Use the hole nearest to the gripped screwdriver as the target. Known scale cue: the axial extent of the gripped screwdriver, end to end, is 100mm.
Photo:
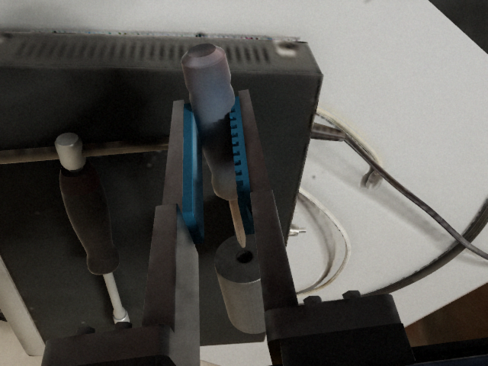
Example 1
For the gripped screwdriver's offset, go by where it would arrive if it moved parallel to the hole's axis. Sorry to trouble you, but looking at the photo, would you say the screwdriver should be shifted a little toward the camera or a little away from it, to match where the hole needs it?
toward
